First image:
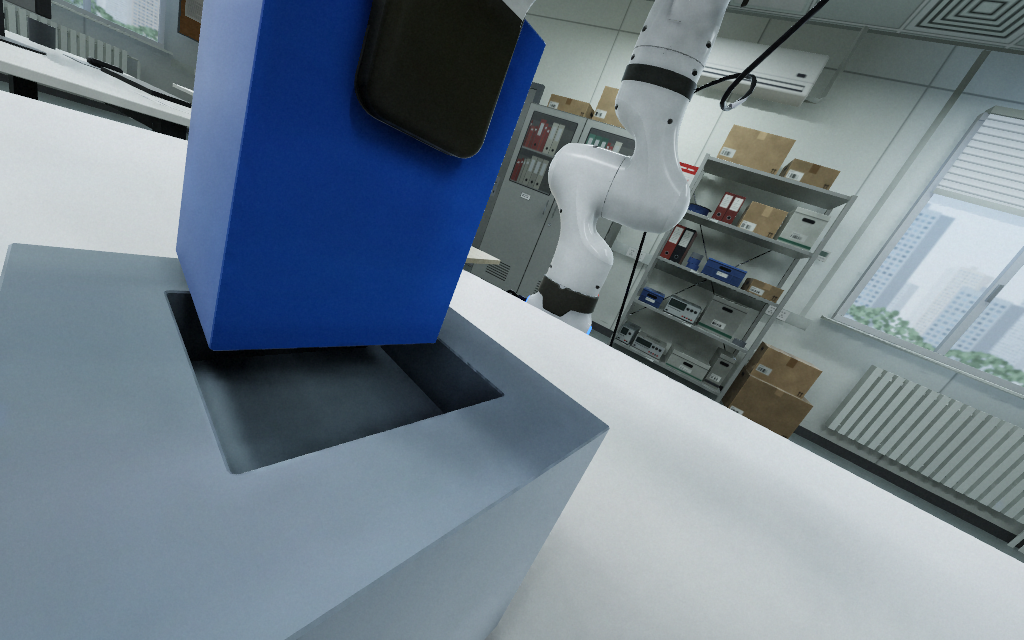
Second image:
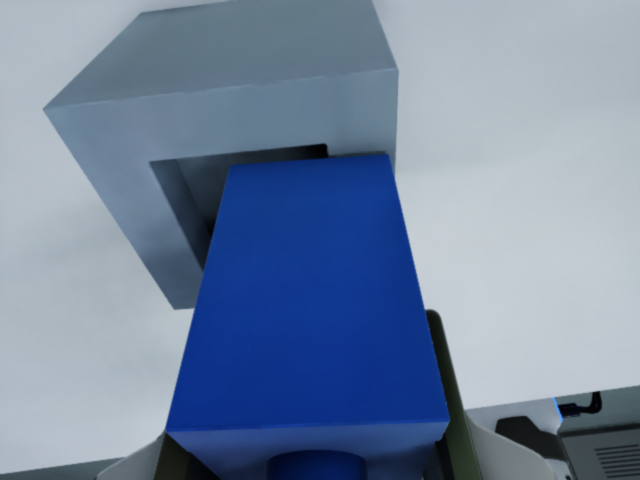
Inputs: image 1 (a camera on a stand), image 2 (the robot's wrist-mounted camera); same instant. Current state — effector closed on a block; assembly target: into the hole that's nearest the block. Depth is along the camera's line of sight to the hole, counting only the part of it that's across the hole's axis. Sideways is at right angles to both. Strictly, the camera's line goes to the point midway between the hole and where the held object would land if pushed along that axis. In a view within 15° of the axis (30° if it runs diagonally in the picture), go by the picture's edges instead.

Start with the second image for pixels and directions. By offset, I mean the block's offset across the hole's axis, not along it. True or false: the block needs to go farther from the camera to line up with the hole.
True
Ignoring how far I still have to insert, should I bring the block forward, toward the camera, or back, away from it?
I should bring it back.
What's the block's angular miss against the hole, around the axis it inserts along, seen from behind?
2.0 degrees clockwise
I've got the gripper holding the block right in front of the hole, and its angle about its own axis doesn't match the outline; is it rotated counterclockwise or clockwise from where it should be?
It's rotated 2.0° clockwise from where it should be.
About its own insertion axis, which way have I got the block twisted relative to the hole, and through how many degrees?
Clockwise, through 2.0 degrees.
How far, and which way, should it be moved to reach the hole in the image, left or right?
18.8 mm left
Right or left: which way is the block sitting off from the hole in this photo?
right
